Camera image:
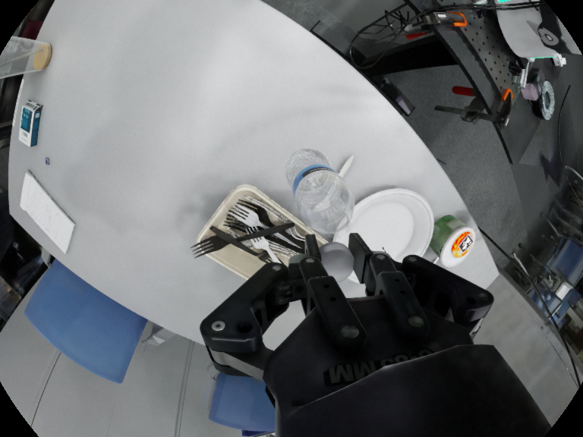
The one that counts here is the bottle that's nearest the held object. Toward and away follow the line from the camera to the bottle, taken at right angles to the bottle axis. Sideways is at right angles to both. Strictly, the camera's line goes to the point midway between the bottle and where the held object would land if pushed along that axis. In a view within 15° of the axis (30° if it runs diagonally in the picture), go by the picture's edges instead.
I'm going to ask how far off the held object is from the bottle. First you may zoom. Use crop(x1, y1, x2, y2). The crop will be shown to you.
crop(280, 200, 380, 300)
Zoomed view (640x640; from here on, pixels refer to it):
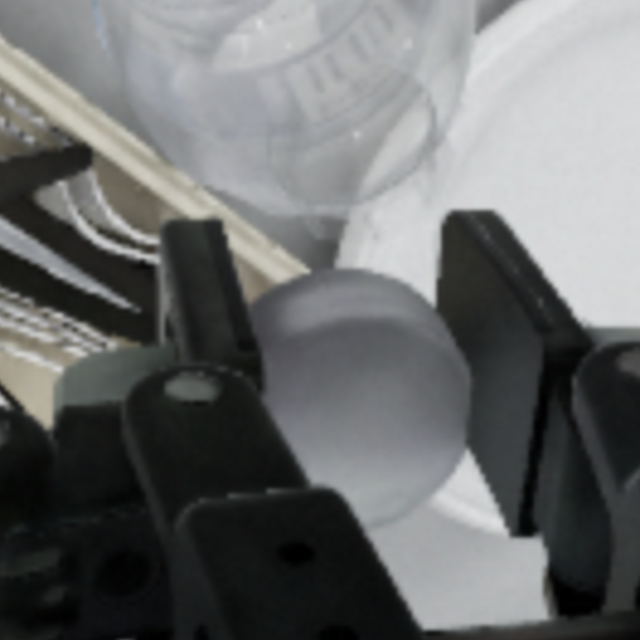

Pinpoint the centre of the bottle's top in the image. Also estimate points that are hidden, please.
(369, 173)

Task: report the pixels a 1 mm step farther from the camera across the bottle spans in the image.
6.1

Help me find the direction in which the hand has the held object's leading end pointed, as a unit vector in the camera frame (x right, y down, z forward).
[-0.05, -0.36, 0.93]

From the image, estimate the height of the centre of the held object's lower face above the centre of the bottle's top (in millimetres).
35.8 mm

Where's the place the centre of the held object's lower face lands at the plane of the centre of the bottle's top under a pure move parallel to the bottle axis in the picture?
(268, 216)

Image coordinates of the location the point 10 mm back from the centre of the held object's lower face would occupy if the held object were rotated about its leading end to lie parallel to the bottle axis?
(349, 432)

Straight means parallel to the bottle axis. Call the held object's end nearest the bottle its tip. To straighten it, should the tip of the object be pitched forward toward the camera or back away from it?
The tip should be pitched forward toward the camera.

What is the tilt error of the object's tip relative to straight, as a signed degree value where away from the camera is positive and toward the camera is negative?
+7.3°
